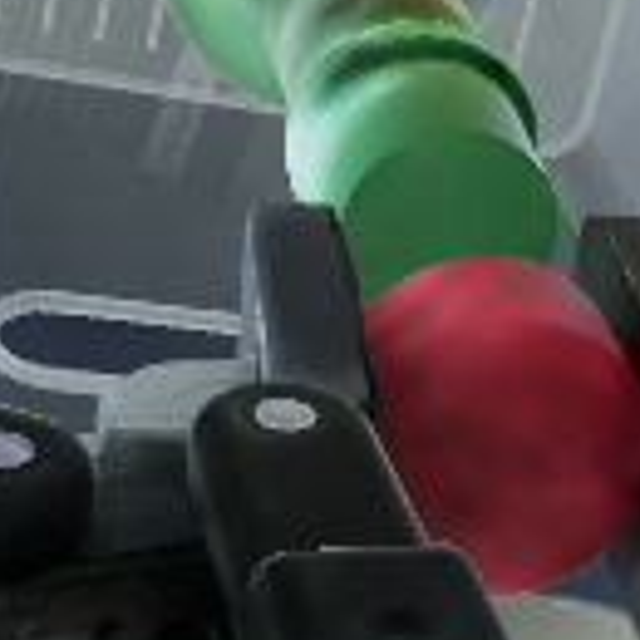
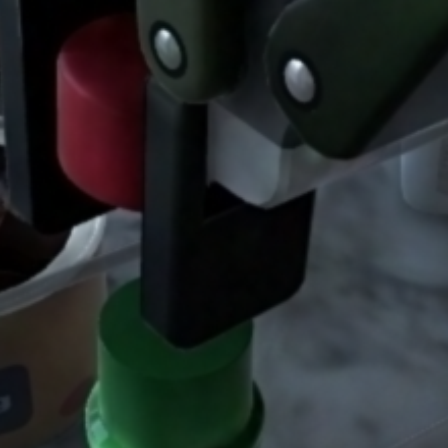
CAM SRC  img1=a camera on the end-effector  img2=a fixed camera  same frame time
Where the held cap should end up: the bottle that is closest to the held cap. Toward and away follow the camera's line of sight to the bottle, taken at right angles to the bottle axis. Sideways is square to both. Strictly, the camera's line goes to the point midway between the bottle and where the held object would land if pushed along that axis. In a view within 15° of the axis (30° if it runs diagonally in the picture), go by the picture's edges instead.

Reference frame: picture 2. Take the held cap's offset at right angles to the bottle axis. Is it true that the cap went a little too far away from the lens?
Yes
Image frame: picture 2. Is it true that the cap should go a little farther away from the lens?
No
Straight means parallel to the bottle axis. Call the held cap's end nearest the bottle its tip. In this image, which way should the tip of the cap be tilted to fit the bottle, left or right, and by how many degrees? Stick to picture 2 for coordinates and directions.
Right, 3 degrees
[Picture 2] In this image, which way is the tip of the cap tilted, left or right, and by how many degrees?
Left, 3 degrees
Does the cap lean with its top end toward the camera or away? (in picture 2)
away
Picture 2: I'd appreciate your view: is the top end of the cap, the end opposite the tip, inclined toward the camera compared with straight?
No
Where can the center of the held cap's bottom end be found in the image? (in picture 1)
[472, 390]
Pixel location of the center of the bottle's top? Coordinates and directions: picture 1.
[448, 234]
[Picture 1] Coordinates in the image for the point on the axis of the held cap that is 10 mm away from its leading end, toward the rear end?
[496, 448]
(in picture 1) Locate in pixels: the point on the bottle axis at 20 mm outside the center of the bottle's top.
[491, 341]
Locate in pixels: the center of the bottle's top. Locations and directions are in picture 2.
[176, 322]
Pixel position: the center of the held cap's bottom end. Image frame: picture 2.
[159, 156]
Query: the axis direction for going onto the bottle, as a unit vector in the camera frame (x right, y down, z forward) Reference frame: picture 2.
[-0.14, 0.72, 0.68]
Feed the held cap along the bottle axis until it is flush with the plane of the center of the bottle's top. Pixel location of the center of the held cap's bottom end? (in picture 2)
[160, 311]
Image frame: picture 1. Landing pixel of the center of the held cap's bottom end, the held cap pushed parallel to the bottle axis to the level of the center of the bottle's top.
[417, 238]
